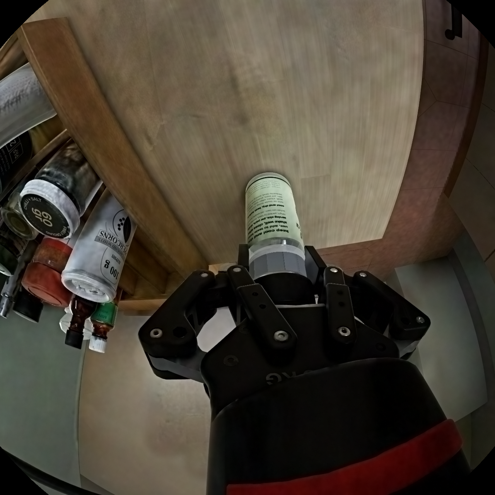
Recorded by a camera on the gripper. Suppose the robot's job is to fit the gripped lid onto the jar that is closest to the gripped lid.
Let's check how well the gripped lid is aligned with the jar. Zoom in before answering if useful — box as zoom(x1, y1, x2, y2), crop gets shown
zoom(240, 230, 340, 330)
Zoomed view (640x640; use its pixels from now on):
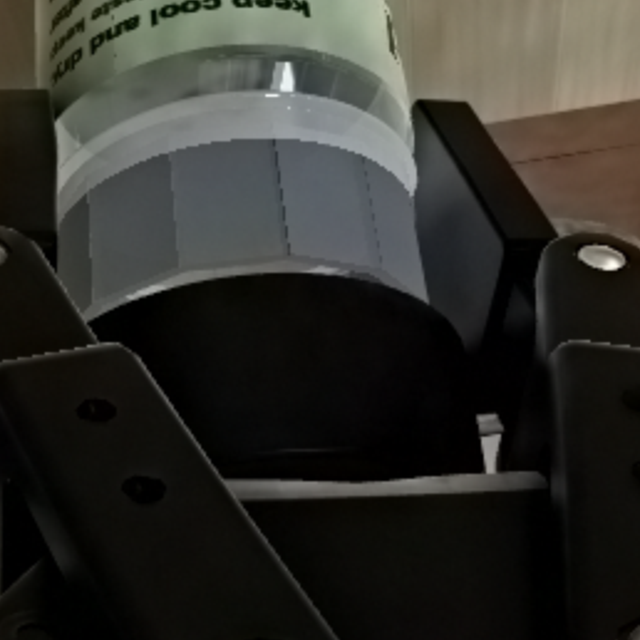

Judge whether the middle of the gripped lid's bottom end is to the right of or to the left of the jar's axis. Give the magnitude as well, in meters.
0.000 m

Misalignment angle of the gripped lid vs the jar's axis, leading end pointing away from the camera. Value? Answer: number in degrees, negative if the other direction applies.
4

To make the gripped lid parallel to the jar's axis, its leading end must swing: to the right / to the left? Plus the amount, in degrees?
0°

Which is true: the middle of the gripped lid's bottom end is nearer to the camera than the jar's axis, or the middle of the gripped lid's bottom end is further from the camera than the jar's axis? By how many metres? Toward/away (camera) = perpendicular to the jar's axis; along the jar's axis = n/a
Nearer, 0.002 m
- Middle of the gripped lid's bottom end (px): x=248, y=393
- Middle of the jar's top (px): x=246, y=348
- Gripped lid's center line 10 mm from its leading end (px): x=255, y=474
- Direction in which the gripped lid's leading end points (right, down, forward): [-0.01, -0.76, 0.65]
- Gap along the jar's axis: 0.006 m
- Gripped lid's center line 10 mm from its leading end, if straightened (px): x=256, y=477
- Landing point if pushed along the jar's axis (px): x=243, y=341
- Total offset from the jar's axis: 0.002 m
